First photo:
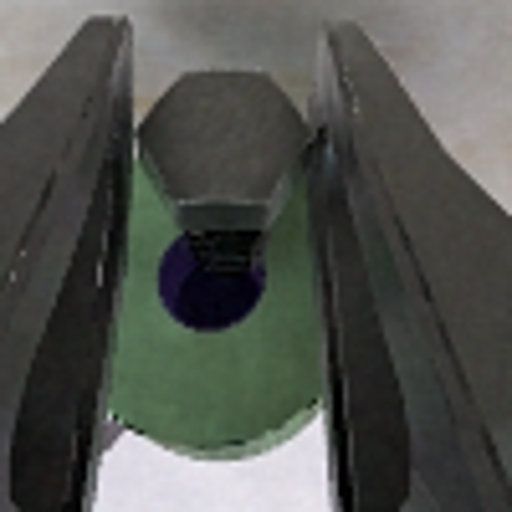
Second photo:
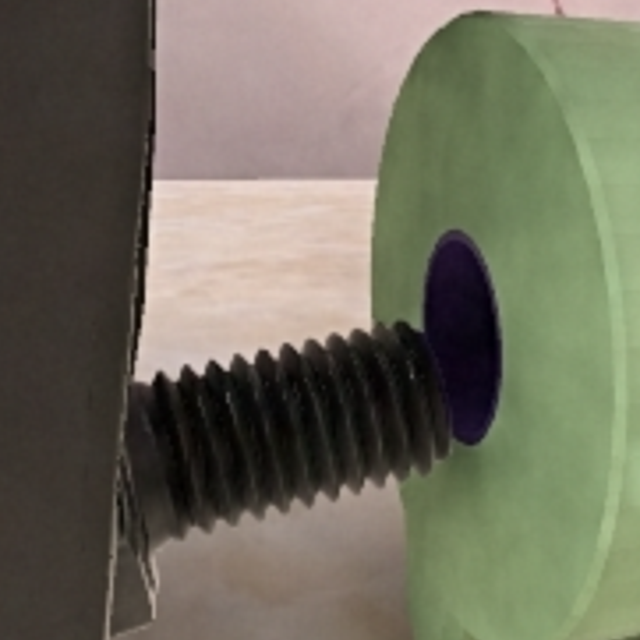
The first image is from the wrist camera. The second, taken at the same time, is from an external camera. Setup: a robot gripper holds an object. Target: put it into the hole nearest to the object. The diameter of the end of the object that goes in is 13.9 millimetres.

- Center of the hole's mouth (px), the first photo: [211, 276]
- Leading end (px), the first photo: [231, 241]
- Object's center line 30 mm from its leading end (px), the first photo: [226, 146]
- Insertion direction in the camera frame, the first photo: [-0.01, 0.48, 0.88]
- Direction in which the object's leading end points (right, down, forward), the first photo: [-0.04, 0.60, 0.80]
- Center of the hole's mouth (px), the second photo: [458, 337]
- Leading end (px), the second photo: [428, 390]
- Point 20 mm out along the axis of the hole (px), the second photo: [209, 357]
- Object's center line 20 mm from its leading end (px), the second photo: [192, 447]
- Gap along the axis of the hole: 1.4 mm
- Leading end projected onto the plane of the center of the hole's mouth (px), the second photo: [443, 389]
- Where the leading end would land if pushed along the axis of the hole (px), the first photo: [231, 243]

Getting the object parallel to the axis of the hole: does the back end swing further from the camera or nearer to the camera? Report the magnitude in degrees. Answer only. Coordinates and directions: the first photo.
Nearer, 8 deg

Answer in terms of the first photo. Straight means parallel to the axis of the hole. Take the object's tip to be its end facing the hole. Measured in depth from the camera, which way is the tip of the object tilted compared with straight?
Toward the camera

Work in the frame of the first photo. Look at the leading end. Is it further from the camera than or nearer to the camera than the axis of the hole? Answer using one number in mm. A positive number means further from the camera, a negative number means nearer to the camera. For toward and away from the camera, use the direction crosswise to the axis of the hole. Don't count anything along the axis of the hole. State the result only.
4.6

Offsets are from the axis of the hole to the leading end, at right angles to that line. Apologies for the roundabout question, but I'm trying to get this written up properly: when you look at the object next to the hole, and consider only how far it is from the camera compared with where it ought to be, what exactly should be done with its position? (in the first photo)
Move it closer to the camera

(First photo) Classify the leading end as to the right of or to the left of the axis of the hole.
Right

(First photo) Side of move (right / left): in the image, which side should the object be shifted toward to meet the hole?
Left

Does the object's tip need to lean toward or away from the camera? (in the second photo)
It needs to lean away from the camera.

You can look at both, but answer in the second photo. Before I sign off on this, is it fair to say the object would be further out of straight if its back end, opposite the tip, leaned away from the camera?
Yes
